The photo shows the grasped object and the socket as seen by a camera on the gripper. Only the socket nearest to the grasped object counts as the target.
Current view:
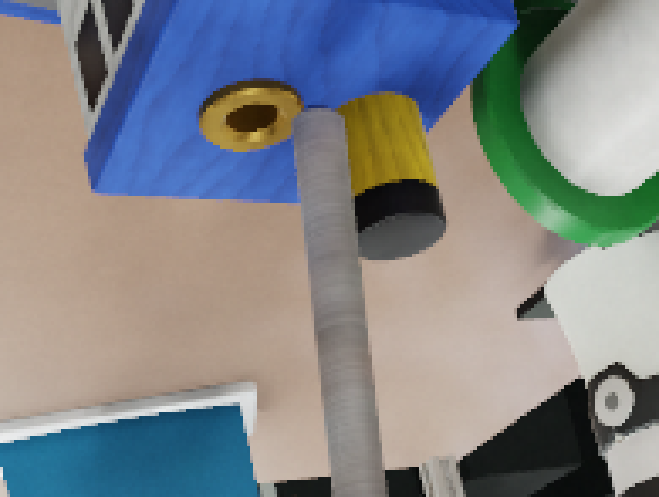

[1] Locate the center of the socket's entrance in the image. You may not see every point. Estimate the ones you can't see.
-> (253, 122)
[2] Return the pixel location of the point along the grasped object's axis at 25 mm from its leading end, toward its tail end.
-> (334, 272)
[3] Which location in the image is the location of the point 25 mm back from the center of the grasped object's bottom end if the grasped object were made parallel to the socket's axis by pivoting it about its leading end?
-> (354, 268)
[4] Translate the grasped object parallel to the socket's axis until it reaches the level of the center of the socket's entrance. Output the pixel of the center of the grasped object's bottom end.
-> (307, 75)
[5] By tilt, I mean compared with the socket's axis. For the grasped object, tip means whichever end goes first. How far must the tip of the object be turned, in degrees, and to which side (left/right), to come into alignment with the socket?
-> 7 degrees, left
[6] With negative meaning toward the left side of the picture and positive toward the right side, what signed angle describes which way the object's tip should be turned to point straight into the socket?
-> -7°
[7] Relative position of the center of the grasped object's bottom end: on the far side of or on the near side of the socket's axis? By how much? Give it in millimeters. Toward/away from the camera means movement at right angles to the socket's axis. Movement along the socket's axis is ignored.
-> near side, 9.6 mm
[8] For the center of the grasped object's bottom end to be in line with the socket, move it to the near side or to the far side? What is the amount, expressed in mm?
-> far side, 9.6 mm
